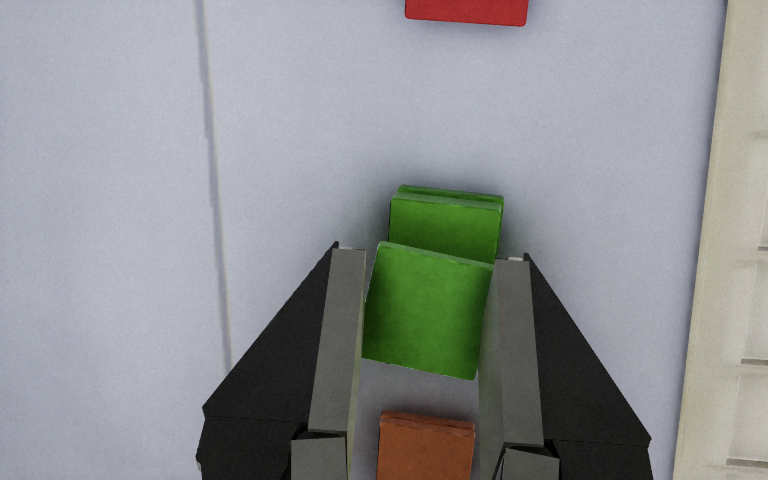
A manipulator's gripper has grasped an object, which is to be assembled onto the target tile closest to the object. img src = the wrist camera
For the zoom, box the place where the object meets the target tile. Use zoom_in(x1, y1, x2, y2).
zoom_in(340, 150, 610, 420)
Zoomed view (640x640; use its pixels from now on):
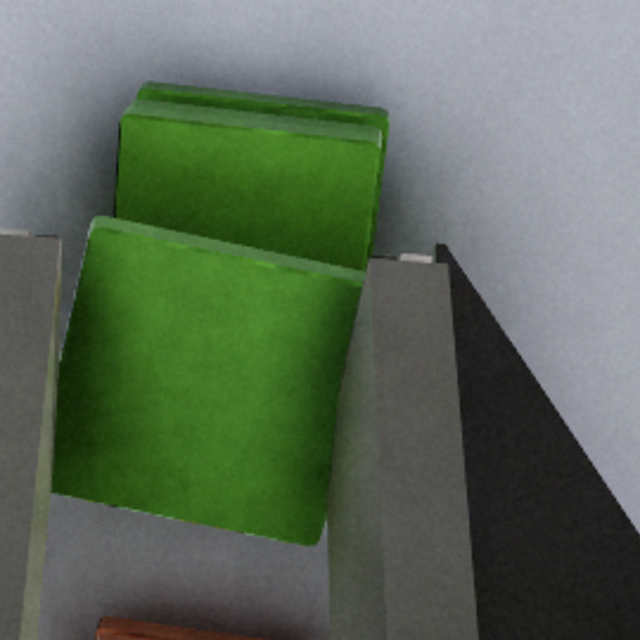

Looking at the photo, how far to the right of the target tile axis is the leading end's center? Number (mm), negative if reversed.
+1

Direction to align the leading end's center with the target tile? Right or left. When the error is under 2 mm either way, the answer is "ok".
ok

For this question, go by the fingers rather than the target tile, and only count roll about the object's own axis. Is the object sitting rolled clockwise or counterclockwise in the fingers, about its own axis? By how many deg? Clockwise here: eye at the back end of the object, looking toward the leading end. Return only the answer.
9° clockwise

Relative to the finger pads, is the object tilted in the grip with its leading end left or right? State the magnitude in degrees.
0°

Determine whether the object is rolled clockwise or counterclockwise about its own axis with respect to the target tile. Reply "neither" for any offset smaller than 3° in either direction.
clockwise

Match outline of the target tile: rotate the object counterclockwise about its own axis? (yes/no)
yes

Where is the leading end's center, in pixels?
[208, 377]

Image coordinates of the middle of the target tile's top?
[237, 248]

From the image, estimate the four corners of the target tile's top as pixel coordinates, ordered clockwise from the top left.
[118, 112], [382, 142], [352, 381], [102, 348]

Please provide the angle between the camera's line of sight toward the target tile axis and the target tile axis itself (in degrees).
23

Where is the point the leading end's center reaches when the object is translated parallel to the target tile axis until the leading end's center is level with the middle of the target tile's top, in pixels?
[242, 251]

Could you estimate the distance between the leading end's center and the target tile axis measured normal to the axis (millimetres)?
1
